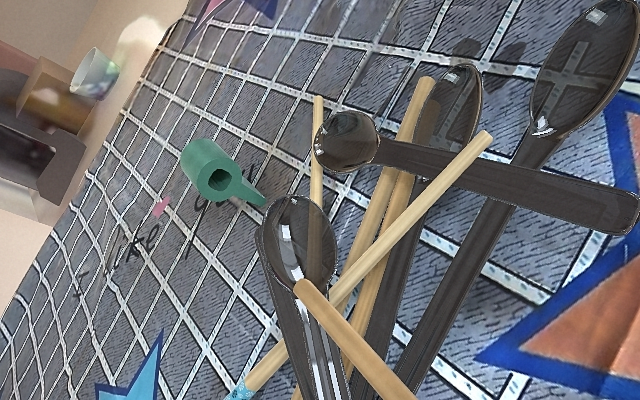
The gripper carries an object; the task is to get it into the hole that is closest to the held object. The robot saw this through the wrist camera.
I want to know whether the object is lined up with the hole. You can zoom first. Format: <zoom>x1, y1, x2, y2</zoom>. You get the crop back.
<zoom>160, 140, 380, 360</zoom>
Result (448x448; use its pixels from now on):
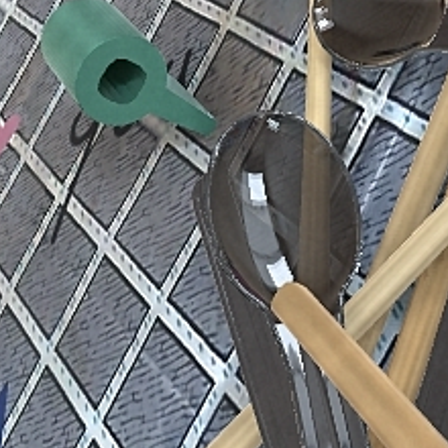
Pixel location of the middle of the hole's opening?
(122, 81)
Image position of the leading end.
(288, 297)
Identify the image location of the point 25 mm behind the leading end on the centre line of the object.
(344, 361)
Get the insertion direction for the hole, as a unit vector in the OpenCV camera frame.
[-0.46, -0.39, 0.80]
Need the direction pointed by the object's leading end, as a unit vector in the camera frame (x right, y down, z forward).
[-0.43, -0.33, 0.84]
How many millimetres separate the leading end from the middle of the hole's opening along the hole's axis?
120.6 mm
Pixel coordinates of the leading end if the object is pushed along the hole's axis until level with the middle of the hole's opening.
(103, 78)
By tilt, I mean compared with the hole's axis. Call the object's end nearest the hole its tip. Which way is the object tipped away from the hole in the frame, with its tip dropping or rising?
dropping
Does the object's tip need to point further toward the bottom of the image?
No
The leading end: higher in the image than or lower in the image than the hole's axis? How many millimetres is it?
2.3 mm higher
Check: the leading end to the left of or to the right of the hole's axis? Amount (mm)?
5.4 mm left
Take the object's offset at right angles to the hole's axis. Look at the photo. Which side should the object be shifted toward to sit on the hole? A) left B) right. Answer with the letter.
B
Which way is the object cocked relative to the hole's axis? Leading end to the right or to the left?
Right
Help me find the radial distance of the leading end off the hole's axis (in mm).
5.8
